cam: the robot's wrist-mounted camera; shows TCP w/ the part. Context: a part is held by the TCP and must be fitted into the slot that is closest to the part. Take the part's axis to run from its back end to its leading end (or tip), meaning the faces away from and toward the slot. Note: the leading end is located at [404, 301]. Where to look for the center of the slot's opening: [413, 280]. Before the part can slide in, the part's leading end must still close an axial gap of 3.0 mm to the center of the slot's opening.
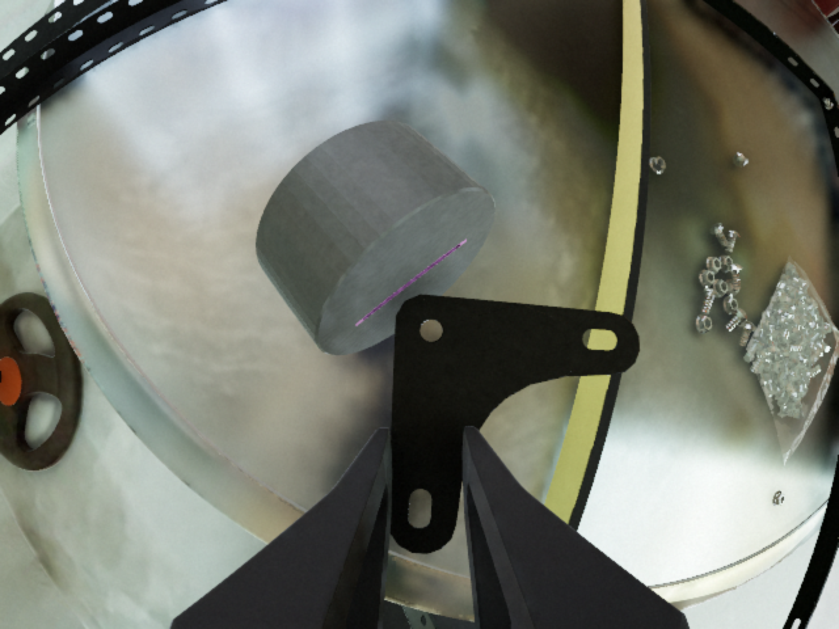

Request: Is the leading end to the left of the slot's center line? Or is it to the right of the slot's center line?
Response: left
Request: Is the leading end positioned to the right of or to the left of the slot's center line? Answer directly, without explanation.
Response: left
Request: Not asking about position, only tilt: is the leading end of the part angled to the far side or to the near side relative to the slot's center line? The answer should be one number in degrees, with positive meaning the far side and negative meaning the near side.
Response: -7
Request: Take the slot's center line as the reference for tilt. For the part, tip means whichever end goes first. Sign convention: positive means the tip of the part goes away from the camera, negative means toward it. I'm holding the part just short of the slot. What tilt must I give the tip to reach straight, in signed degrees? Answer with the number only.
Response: 7
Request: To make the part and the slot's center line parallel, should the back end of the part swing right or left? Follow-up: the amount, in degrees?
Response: 0°
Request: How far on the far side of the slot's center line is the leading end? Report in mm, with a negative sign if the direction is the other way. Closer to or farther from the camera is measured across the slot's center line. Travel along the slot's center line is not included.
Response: 0.1
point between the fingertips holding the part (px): [426, 444]
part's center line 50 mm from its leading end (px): [522, 431]
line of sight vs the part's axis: 78°
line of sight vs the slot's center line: 70°
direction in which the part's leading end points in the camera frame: [-0.66, -0.73, 0.17]
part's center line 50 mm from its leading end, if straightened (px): [523, 435]
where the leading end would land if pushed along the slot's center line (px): [398, 293]
